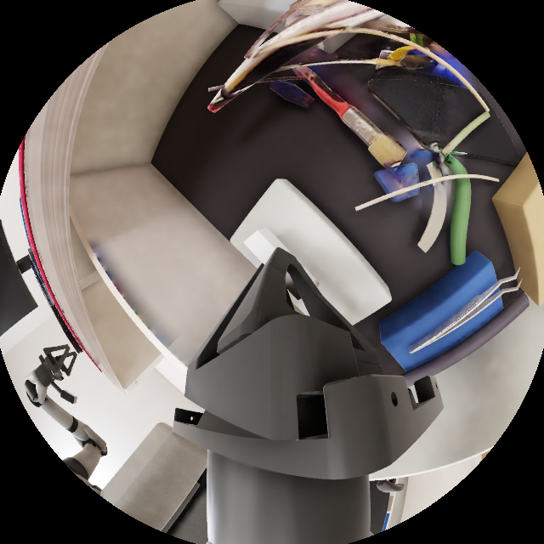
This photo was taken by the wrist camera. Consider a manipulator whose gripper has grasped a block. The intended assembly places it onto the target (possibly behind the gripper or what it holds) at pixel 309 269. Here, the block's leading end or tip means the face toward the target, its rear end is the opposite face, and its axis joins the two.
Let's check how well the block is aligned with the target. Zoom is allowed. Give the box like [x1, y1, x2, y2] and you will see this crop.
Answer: [130, 120, 440, 430]
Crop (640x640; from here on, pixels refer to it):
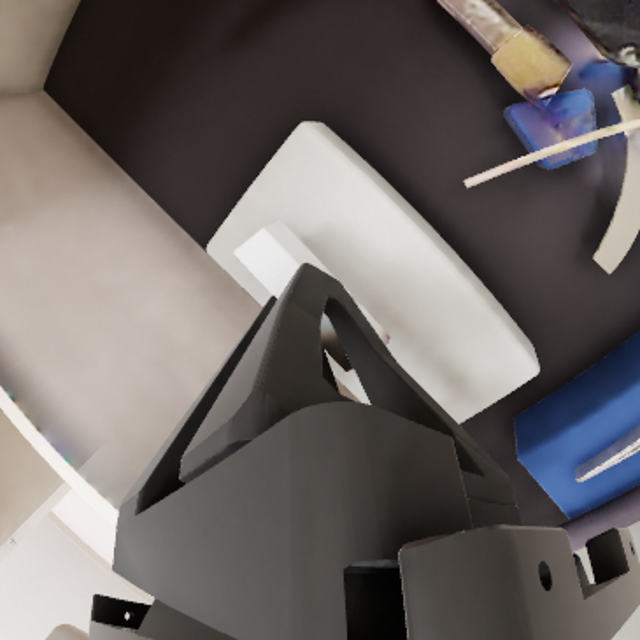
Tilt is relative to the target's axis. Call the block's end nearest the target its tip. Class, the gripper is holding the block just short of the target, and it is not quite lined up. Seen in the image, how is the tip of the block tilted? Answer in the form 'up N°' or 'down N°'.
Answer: down 3°
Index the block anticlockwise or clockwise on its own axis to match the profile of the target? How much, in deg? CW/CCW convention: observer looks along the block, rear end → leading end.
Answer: 0°
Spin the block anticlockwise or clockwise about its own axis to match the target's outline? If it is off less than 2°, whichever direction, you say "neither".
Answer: neither
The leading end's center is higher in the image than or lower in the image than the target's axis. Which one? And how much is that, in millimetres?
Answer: Higher, 13.8 mm
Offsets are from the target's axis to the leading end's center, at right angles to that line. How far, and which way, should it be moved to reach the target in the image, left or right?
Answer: 13.8 mm right
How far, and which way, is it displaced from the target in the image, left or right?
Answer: 13.8 mm left
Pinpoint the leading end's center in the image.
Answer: (320, 288)
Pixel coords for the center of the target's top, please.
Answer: (369, 309)
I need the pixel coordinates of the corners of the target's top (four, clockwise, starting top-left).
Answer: (302, 120), (542, 373), (412, 452), (202, 251)
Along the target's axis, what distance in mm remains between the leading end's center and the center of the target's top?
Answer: 19.0 mm
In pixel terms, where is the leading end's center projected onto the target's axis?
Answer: (358, 332)
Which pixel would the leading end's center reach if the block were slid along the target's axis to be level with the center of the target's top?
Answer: (336, 269)
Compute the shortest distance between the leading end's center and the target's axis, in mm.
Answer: 19.5 mm
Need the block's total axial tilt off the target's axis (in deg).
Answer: 5°
